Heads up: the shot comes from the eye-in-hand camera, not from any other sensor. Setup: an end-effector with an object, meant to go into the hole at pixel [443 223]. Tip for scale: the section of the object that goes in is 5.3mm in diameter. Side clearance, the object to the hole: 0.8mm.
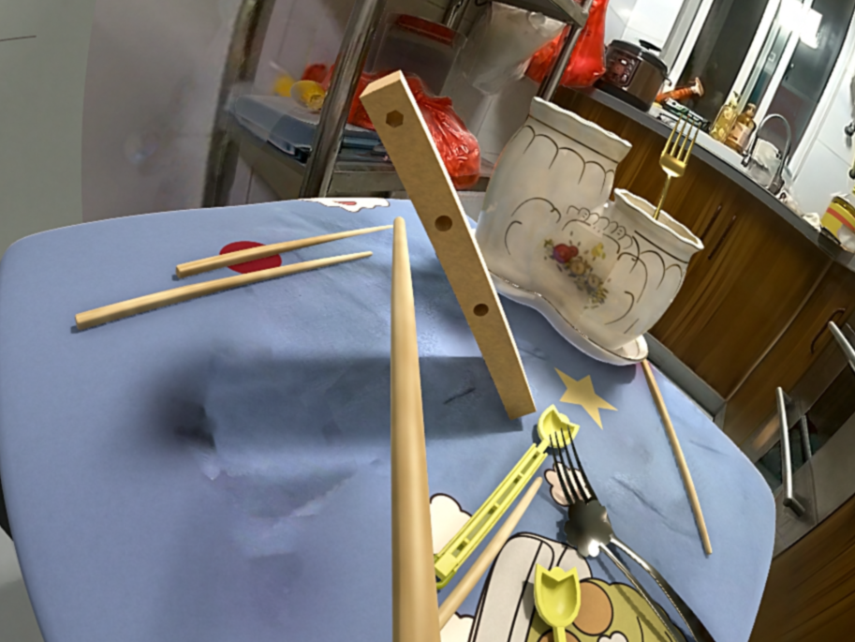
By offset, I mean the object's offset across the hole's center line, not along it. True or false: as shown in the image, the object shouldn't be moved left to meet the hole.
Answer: True
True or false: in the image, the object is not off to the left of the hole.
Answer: False
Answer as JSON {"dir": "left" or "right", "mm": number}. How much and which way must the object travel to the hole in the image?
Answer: {"dir": "right", "mm": 16.3}
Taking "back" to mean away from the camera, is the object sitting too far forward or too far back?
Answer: too far forward
